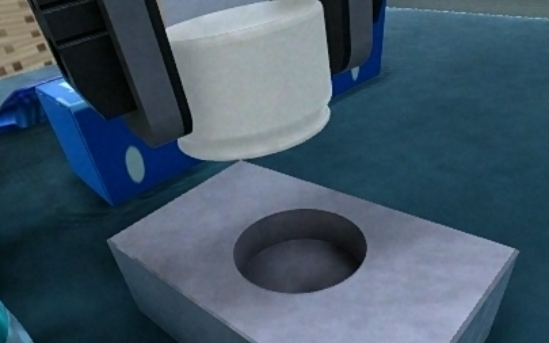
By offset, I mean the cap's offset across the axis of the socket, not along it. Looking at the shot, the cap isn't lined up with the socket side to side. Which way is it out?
Left
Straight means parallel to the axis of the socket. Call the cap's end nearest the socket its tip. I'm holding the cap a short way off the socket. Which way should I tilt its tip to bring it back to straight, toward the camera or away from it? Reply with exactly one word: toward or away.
away
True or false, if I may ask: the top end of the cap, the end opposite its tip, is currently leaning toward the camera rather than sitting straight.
False
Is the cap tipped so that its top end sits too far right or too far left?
left
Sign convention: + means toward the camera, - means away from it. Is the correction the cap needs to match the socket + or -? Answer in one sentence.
The correction is -.
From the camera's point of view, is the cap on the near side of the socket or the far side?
The near side.
